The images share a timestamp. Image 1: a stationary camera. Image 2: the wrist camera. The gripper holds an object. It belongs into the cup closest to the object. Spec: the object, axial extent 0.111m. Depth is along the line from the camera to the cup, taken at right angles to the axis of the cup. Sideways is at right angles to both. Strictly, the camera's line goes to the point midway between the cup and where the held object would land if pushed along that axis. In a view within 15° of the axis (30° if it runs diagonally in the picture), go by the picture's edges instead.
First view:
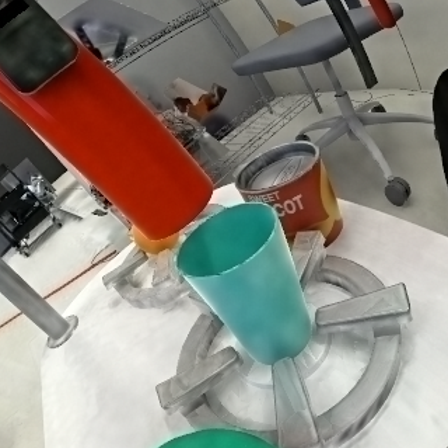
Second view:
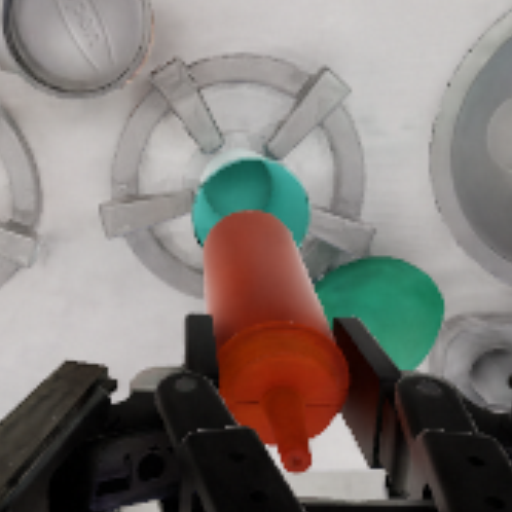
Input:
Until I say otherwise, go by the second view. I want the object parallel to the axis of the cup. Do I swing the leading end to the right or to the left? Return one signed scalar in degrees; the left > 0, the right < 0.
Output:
+3

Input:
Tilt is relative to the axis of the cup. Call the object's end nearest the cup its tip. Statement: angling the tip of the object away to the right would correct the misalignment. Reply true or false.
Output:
false

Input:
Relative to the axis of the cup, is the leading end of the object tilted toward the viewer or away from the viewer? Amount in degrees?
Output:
5 deg toward

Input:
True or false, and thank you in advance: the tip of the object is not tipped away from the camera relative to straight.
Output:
True

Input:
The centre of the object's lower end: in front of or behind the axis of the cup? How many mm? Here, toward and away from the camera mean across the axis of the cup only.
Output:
7.5 mm behind

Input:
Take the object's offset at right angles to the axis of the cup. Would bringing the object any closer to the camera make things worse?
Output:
No
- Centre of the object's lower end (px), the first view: [179, 209]
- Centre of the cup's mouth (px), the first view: [224, 236]
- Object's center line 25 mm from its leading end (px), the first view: [136, 163]
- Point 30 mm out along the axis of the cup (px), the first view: [186, 178]
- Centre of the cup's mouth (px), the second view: [251, 216]
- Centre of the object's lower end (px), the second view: [248, 252]
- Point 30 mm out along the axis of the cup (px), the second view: [259, 235]
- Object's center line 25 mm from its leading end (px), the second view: [255, 281]
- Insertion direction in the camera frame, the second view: [0.02, -0.24, 0.97]
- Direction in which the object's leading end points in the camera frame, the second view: [0.03, -0.34, 0.94]
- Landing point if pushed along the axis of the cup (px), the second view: [243, 238]
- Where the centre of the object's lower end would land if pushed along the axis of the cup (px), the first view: [205, 247]

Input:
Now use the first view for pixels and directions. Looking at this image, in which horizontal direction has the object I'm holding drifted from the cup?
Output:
To the left.

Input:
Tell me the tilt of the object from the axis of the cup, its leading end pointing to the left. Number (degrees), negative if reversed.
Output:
-6

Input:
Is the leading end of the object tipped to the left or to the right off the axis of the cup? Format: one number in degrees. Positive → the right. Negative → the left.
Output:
+6
